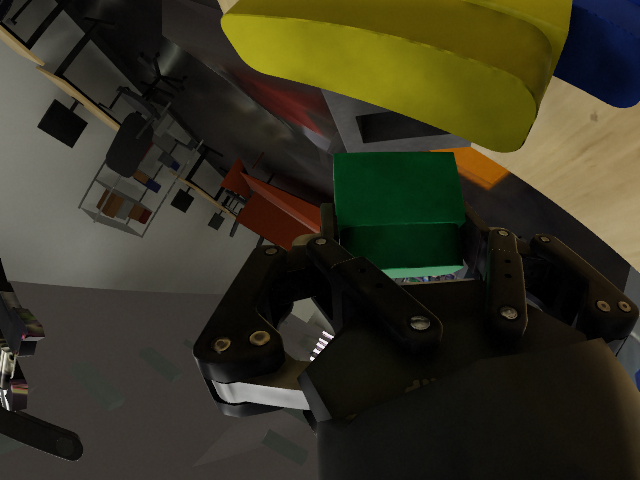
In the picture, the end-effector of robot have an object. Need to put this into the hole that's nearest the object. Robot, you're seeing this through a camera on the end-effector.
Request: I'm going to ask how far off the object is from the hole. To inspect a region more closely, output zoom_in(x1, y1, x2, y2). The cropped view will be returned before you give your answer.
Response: zoom_in(220, 30, 510, 320)
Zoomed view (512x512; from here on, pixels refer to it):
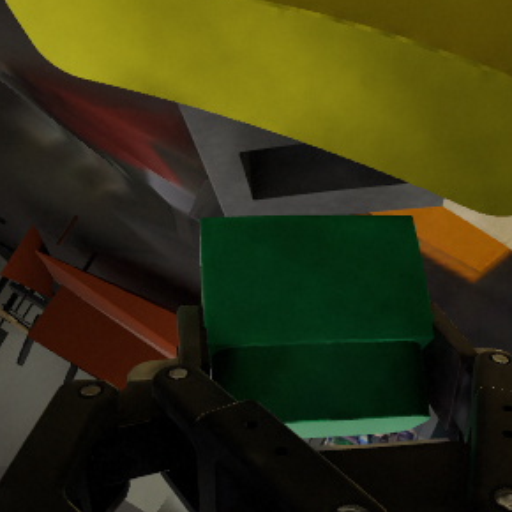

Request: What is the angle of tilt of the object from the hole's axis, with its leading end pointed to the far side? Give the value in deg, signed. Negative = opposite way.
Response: 1

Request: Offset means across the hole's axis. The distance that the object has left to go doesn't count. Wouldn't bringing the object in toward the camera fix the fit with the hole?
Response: No

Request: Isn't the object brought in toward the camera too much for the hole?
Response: Yes

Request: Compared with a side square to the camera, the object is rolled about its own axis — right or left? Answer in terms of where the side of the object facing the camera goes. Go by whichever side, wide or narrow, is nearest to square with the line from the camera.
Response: Right

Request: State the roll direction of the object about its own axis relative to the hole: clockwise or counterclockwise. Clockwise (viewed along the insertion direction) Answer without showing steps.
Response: Clockwise

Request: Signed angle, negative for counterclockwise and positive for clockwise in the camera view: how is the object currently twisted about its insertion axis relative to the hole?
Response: 13°
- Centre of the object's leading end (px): (302,240)
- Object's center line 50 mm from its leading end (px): (319,400)
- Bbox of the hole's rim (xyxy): [238, 131, 426, 200]
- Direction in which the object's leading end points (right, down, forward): [-0.03, -0.96, 0.27]
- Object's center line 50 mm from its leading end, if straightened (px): (318,400)
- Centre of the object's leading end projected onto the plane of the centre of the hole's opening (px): (289,143)
